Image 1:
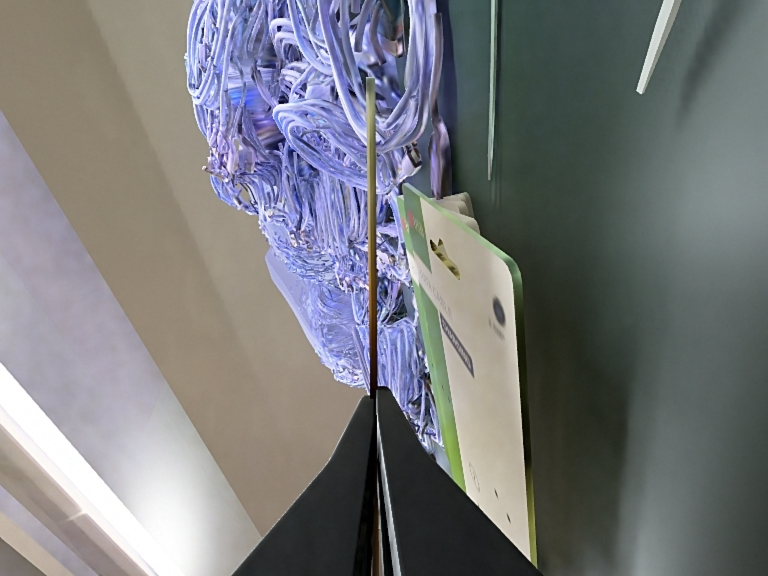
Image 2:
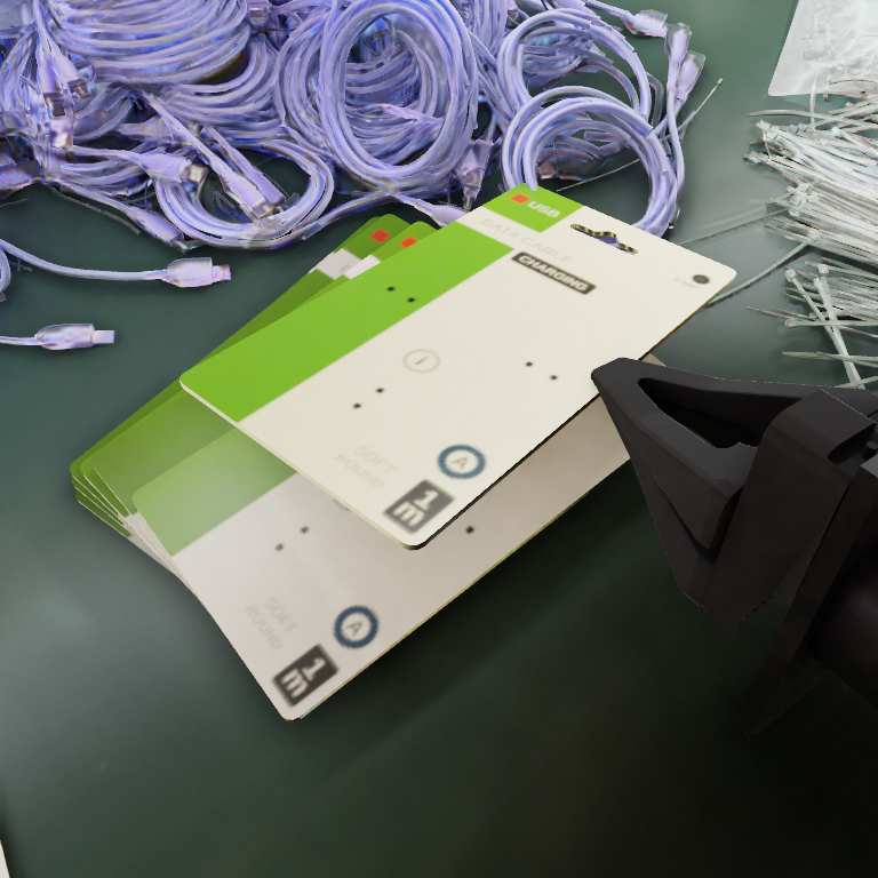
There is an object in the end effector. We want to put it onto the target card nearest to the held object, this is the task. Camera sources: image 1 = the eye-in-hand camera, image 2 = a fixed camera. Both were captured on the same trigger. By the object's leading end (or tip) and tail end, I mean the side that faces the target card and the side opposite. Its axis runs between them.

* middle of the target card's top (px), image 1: [466, 423]
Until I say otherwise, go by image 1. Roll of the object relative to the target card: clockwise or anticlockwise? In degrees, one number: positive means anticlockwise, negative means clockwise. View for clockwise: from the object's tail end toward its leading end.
10
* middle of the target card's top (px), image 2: [424, 444]
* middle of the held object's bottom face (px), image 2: [483, 323]
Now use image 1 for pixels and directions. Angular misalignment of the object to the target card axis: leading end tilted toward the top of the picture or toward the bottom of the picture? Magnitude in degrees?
down, 14°
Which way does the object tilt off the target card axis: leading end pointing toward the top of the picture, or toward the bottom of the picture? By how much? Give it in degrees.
down, 14°
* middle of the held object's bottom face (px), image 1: [375, 362]
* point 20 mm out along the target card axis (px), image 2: [422, 411]
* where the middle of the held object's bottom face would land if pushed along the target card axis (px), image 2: [482, 377]
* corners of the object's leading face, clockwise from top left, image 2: [170, 383], [525, 185], [741, 274], [414, 555]
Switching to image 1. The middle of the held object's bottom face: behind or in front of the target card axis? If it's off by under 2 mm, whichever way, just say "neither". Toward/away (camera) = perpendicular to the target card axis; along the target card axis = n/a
in front
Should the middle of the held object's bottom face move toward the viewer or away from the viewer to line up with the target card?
away
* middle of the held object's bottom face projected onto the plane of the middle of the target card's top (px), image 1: [449, 342]
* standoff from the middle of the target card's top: 30.3 mm
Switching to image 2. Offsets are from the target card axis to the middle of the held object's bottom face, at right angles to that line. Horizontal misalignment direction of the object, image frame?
right
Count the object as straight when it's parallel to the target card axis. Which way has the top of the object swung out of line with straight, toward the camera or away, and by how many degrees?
Away from the camera, 14°
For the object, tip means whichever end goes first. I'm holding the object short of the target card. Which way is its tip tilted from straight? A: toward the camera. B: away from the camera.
A
